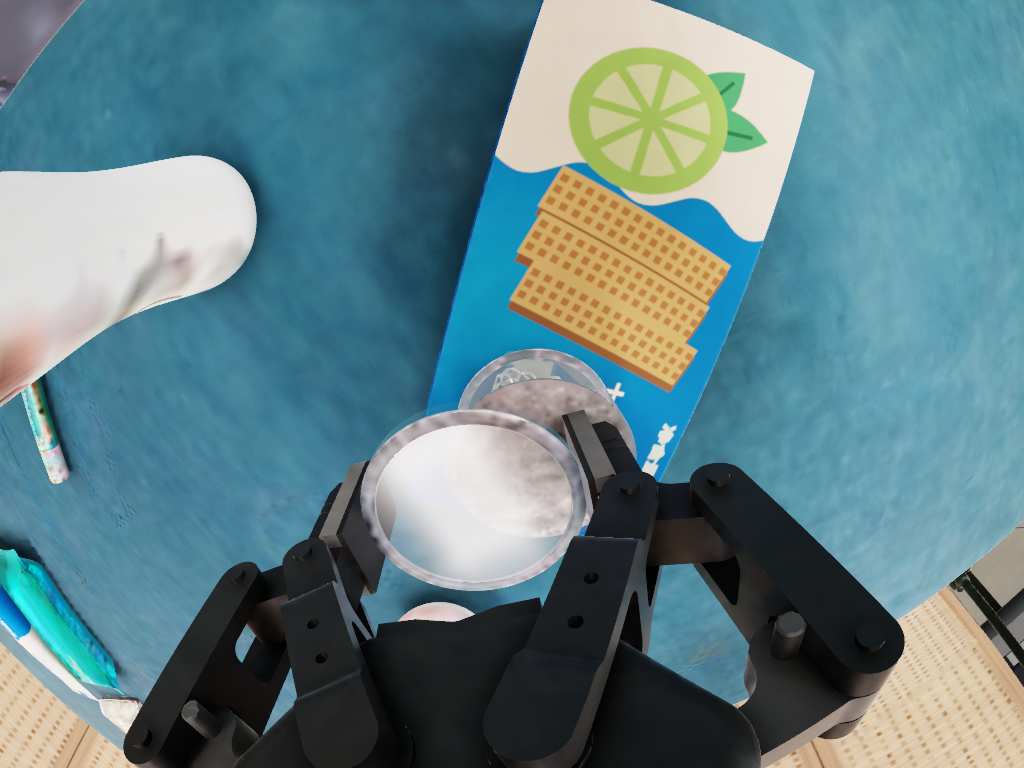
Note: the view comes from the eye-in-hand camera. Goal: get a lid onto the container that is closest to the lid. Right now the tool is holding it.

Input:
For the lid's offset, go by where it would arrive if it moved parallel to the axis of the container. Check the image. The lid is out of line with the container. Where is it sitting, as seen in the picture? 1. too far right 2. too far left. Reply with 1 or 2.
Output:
2
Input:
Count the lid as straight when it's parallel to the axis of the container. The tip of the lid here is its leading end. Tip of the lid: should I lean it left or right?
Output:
Right.
